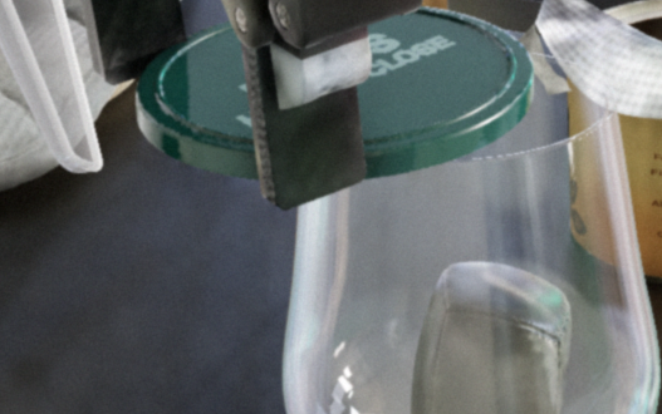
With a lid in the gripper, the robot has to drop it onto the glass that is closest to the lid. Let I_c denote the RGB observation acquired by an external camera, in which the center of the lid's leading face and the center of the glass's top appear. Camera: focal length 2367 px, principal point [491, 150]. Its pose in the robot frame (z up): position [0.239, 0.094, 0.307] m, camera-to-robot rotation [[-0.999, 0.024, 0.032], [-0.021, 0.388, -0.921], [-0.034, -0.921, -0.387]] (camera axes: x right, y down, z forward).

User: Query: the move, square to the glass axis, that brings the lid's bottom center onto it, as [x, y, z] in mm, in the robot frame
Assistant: [-27.3, -10.4, 0.0]
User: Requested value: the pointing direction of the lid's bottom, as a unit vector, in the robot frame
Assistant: [0.00, -0.04, -1.00]
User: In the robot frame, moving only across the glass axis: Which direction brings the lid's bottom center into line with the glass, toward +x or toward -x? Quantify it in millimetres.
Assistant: 27.3 mm -x
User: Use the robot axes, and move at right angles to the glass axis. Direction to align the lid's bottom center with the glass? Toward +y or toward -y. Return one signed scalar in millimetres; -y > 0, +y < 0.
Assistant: 10.4
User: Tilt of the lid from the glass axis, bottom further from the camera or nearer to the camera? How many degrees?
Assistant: 2 degrees further
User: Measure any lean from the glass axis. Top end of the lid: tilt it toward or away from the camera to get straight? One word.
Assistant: away
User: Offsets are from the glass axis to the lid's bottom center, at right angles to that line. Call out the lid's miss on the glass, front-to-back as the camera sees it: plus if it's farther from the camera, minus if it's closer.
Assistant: -8.3 mm
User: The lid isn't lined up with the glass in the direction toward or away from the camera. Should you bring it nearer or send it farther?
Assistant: Farther
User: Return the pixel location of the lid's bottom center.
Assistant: [335, 98]
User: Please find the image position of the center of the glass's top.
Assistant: [460, 101]
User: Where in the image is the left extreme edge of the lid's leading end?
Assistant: [137, 109]
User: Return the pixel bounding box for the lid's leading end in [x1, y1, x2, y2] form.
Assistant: [136, 24, 532, 183]
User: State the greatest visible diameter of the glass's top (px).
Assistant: 311
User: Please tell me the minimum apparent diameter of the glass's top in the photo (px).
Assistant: 115
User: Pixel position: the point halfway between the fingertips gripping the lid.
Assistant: [229, 166]
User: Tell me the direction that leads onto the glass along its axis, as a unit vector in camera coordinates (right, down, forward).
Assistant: [0.03, 0.92, 0.39]
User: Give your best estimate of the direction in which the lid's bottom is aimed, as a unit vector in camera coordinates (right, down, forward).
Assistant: [0.04, 0.91, 0.42]
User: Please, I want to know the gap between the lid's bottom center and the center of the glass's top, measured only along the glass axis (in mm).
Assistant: 5.5
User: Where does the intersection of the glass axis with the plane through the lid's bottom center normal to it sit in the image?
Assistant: [459, 78]
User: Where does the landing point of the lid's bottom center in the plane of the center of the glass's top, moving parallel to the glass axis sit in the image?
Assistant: [337, 121]
